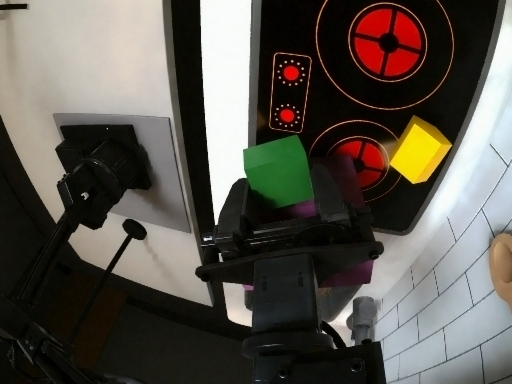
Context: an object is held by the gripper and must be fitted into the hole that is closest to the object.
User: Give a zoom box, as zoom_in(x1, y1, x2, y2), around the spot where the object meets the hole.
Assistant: zoom_in(200, 130, 330, 260)
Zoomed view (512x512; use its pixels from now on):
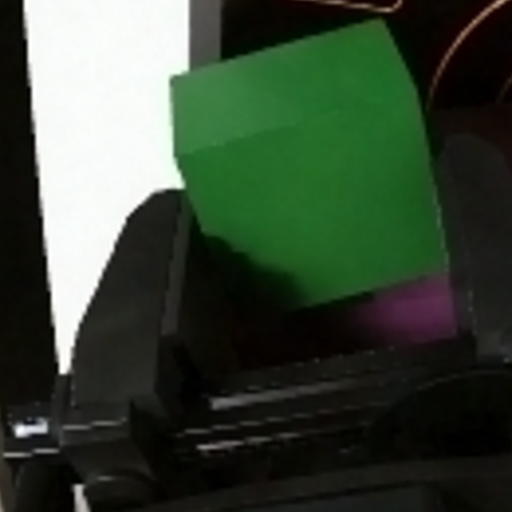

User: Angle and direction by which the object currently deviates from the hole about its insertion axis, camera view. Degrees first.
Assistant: 12° counterclockwise

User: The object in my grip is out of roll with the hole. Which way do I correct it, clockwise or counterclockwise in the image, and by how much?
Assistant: Clockwise, by 12°.

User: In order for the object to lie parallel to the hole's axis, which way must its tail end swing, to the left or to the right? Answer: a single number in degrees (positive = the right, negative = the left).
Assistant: 1

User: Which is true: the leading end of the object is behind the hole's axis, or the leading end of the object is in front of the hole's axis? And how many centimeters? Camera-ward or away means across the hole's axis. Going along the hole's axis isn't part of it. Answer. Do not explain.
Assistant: behind, 2.17 cm

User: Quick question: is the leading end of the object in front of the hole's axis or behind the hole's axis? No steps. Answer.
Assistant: behind

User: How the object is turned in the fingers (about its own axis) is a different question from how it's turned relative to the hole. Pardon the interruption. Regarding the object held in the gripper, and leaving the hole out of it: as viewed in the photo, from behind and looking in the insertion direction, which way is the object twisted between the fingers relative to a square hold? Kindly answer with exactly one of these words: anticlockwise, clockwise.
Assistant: anticlockwise

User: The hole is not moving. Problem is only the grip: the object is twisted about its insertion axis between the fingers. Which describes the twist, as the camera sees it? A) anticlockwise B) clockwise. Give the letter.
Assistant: A

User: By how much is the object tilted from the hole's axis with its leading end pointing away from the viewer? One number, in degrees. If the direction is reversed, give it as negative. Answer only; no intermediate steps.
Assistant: 0

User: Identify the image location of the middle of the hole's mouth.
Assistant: [330, 368]

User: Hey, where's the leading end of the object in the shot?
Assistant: [332, 251]

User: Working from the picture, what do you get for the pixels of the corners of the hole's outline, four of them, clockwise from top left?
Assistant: [222, 318], [453, 295], [457, 426], [197, 445]

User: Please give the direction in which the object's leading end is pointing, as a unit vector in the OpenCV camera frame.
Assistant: [0.28, 0.75, 0.60]

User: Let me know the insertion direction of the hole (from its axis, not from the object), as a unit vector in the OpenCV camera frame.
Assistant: [0.26, 0.76, 0.60]

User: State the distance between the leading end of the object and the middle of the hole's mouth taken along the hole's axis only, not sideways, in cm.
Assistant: 0.72 cm

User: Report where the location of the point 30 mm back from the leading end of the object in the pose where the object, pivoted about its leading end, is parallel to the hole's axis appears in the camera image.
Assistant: [297, 113]

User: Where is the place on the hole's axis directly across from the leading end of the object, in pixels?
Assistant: [322, 338]

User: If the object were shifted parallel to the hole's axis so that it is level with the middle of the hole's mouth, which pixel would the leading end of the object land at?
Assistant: [340, 280]
